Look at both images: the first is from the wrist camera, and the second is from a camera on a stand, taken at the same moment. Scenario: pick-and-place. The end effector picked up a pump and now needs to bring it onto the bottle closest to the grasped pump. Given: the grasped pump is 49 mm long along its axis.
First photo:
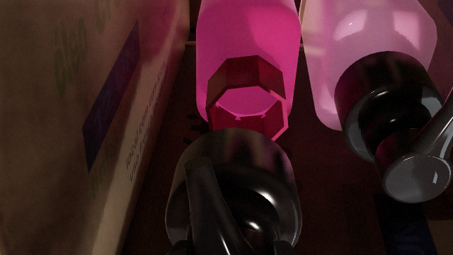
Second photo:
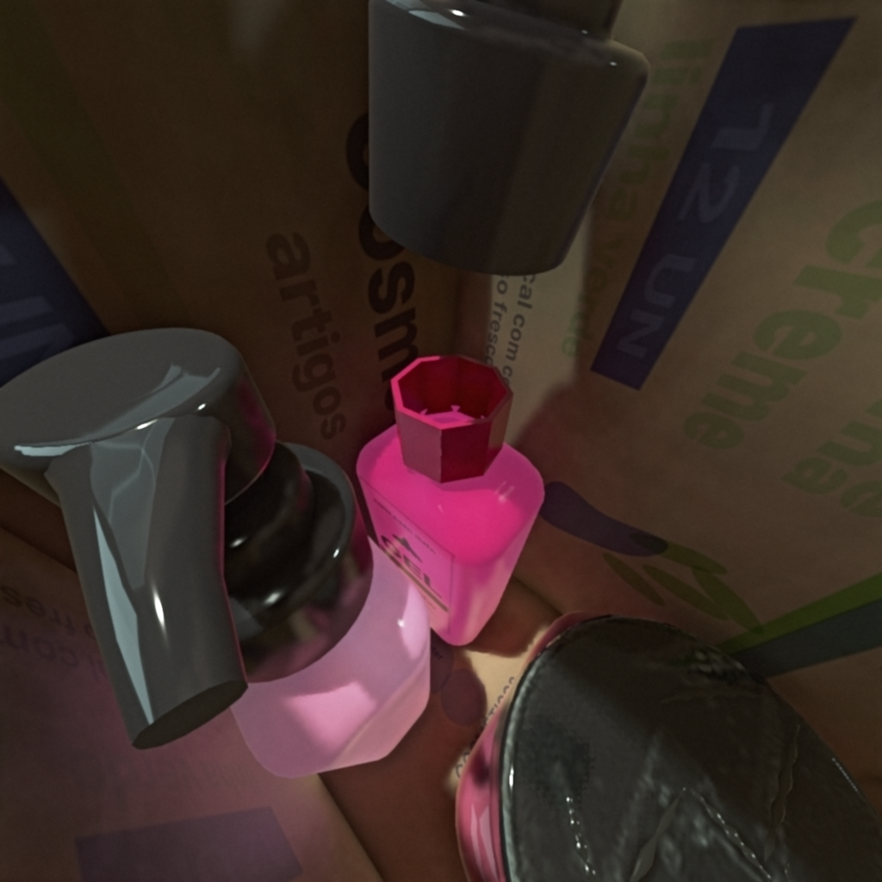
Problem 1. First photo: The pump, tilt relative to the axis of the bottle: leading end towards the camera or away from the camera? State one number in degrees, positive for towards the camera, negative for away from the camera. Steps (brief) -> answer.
If it were straight, the pump would be seen about 42° from end-on
It's seen about 30° from end-on
Its rear end leans 42 - 30 = 12° towards the camera, so its leading end points away from the camera
=> -12
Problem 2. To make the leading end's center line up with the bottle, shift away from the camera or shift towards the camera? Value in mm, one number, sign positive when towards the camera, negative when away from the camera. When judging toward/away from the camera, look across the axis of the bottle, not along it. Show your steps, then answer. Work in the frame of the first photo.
The first photo: leading end at [234, 182], bottle at [247, 118]
The second photo: leading end at [471, 222], bottle at [451, 386]
Let g be the gap along the axis, d the offset away from the first photo's camera, and s the offset to the right in the first photo
s ≈ -4.2 mm
In the first photo it looks 18.9 mm out along the axis: 0.57 g + 0.82 d + 0.02 s = 18.9
In the second photo it looks 28.6 mm out along the axis: 0.8 g + 0.35 d - 0.48 s = 28.6
Solving: g = 33.2 mm, d = 0.1 mm
=> 0.1
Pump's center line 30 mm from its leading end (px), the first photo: [233, 245]
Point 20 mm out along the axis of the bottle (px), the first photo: [247, 154]
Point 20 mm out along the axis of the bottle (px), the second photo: [454, 304]
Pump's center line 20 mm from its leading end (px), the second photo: [510, 47]
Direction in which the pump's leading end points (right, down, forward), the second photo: [-0.17, 0.58, 0.80]
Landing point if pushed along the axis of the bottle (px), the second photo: [461, 378]
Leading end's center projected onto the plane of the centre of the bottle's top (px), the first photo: [235, 118]
